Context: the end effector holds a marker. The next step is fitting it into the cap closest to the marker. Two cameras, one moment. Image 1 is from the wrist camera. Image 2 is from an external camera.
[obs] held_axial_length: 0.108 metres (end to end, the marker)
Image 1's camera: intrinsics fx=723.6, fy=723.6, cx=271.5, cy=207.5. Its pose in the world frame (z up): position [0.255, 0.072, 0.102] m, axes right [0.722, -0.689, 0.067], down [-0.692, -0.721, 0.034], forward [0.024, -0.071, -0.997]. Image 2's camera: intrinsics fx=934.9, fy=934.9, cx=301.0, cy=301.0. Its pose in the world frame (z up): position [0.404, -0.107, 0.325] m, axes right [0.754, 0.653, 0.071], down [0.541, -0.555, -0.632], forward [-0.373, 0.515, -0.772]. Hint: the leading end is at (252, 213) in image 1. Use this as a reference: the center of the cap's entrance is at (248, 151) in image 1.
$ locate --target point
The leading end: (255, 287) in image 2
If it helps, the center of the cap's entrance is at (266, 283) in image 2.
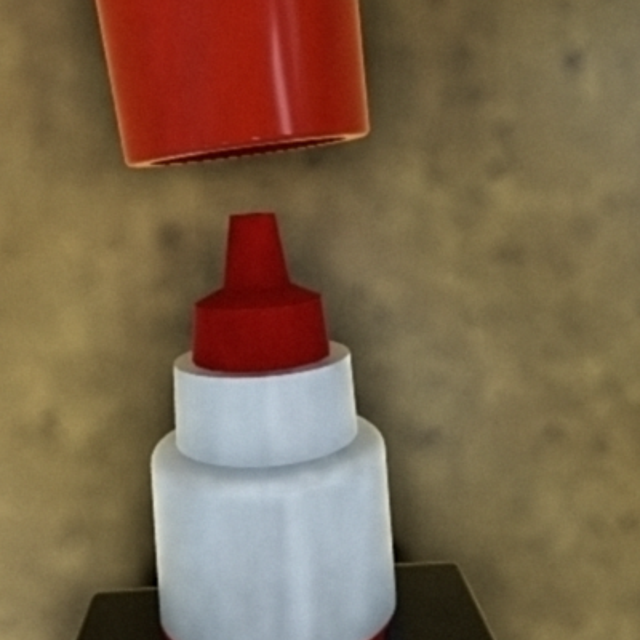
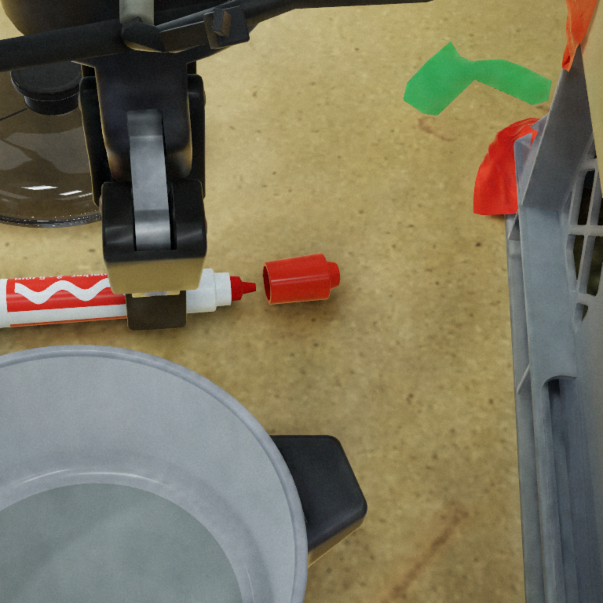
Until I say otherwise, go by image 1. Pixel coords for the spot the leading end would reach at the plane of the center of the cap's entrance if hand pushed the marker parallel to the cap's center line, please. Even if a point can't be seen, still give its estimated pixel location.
(243, 153)
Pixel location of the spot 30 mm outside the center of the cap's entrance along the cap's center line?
(306, 581)
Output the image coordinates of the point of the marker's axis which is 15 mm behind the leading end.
(266, 425)
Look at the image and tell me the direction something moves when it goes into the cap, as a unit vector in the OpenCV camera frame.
[-0.13, -0.99, -0.04]
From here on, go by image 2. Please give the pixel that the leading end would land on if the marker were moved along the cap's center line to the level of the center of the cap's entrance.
(266, 285)
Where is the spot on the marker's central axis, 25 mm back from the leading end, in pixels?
(189, 291)
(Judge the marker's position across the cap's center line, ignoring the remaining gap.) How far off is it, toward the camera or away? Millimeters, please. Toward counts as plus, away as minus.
-1.5 mm
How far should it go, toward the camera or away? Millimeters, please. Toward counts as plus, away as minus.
+1.5 mm
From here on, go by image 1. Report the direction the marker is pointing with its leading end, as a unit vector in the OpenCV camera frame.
[-0.07, -1.00, -0.02]
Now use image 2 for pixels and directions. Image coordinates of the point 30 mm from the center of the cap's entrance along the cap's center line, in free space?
(188, 293)
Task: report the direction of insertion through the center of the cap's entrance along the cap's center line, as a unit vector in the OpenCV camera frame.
[0.97, -0.13, 0.20]
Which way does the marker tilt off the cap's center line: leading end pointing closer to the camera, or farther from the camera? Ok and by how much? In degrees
2° closer
